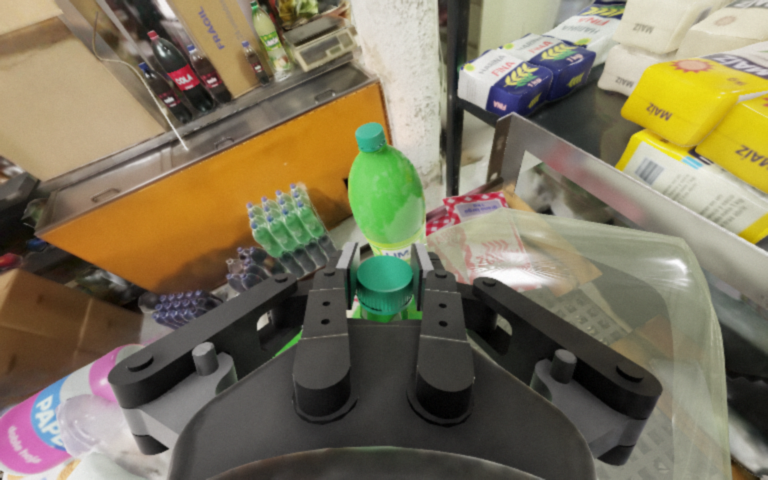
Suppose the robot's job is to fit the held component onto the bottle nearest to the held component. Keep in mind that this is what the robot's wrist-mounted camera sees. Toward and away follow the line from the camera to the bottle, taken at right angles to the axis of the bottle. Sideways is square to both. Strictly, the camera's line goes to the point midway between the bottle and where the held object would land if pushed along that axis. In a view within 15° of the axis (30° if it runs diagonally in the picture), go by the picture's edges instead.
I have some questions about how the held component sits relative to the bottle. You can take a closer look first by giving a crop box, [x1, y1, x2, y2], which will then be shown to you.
[350, 250, 450, 350]
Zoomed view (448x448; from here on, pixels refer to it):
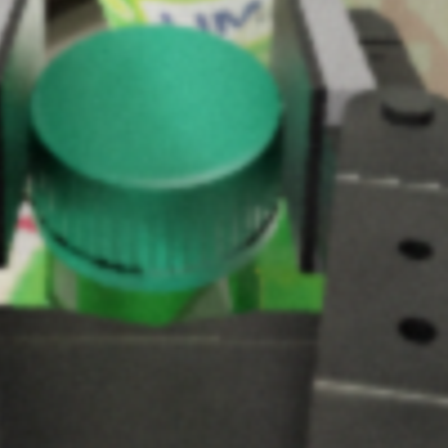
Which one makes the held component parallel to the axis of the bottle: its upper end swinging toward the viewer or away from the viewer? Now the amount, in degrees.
Toward, 13 degrees
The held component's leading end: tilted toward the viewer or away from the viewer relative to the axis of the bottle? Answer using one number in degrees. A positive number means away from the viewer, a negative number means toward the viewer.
-13
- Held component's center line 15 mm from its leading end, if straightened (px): (129, 139)
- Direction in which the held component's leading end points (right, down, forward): [0.00, 0.83, 0.56]
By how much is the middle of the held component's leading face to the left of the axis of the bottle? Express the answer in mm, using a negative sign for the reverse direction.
-6.7
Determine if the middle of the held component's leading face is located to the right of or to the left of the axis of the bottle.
Right
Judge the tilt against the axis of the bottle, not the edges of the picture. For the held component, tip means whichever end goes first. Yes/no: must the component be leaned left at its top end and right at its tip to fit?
yes
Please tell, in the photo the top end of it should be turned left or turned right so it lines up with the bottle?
left
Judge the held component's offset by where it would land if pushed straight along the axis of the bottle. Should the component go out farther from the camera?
Yes
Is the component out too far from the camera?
No
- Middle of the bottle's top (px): (129, 254)
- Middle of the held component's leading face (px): (155, 194)
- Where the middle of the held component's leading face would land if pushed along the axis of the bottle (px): (181, 251)
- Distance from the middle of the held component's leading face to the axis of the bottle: 7.5 mm
